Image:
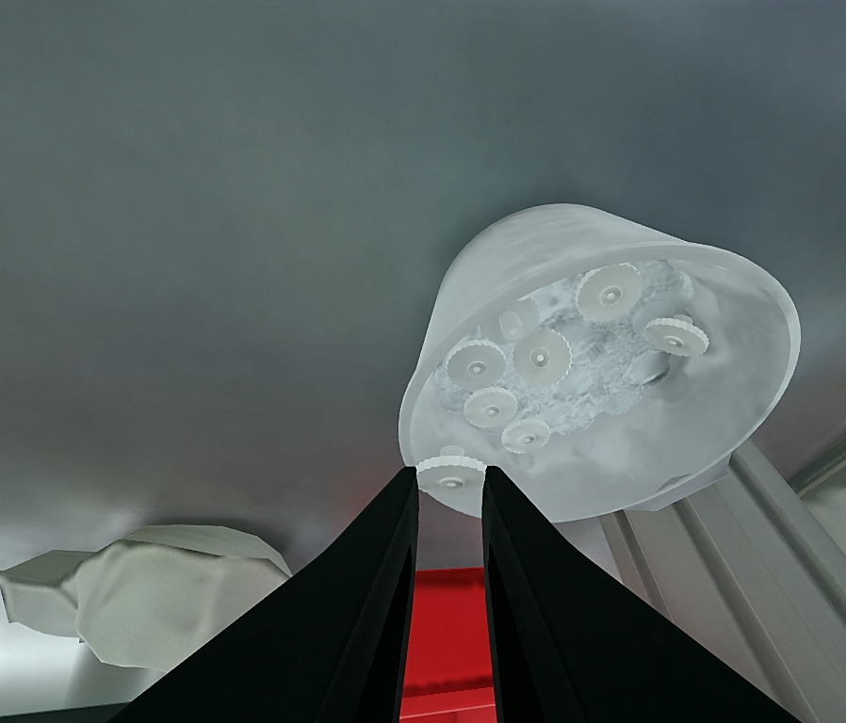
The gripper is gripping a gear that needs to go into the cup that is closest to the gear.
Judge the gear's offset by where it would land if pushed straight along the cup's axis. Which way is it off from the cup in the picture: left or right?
Left

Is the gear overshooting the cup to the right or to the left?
left

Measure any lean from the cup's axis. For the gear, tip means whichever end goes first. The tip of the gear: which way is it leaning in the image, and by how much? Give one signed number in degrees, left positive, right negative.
-8°

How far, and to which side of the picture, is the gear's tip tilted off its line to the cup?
8° to the right

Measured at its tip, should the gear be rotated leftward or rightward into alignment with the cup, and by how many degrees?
Leftward, 8°

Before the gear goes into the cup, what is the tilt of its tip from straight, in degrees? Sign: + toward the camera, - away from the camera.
+7°

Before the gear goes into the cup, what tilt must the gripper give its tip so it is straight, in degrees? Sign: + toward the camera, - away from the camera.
-7°

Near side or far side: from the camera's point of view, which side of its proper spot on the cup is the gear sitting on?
Near side

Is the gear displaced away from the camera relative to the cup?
No
